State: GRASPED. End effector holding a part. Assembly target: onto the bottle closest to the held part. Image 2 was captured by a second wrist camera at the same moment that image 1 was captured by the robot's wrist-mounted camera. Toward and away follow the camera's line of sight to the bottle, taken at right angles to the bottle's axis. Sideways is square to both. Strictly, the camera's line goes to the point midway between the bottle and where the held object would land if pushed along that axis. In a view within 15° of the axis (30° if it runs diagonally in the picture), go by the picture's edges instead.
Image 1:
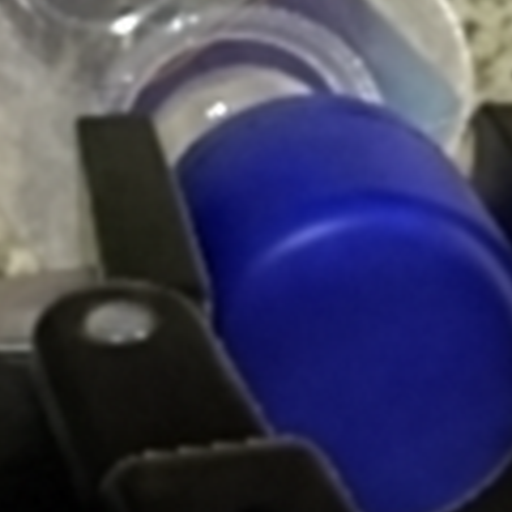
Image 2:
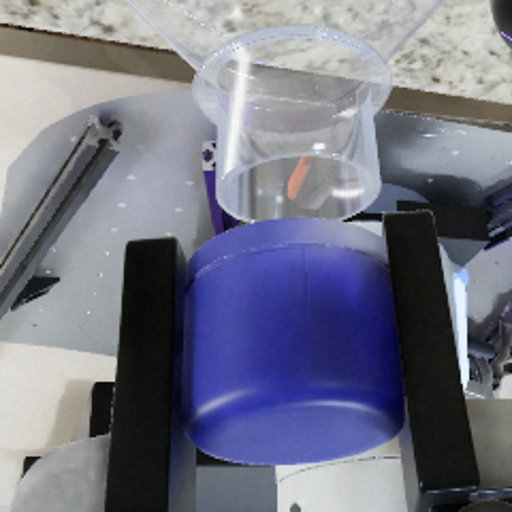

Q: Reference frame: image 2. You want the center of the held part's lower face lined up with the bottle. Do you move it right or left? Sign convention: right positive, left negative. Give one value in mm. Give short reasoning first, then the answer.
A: Leading end at (292, 269), bottle at (299, 192)
Gap along the axis ≈ 11.8 mm
Pushed straight on, it lands at (289, 196)
Its miss has a component of 10.0 px left
Scale that way ≈ 6.52 px/mm
Offset = 10.0 / 6.52 = 1.5 mm
So: 1.5
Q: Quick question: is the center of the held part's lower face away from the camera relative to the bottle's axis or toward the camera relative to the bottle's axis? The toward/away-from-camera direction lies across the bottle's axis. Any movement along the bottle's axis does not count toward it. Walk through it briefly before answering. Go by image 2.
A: Image 2: leading end at (292, 269), bottle at (299, 192)
Image 1: leading end at (308, 250), bottle at (267, 218)
Let g be the gap along the axis, d the offset away from image 2's camera, and s the offset to the right in image 2
s ≈ -1.5 mm
In image 2 it looks 11.1 mm out along the axis: 0.88 g + 0.47 d = 11.1
In image 1 it looks 4.1 mm out along the axis: 0.39 g - 0.83 d - 0.41 s = 4.1
Solving: g = 11.9 mm, d = 1.4 mm
So: Away
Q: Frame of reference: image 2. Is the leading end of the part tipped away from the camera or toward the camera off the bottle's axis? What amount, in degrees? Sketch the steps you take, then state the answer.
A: If it were straight, the part would be seen about 67° from end-on
It's seen about 63° from end-on
Its tail end leans 67 - 63 = 4° toward the camera, so its leading end points away from the camera
So: 4° away
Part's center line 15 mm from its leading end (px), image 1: (345, 329)
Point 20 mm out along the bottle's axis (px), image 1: (308, 301)
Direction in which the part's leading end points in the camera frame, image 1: [-0.05, -0.22, 0.97]
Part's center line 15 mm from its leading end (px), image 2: (296, 372)
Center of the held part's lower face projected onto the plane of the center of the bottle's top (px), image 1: (283, 204)
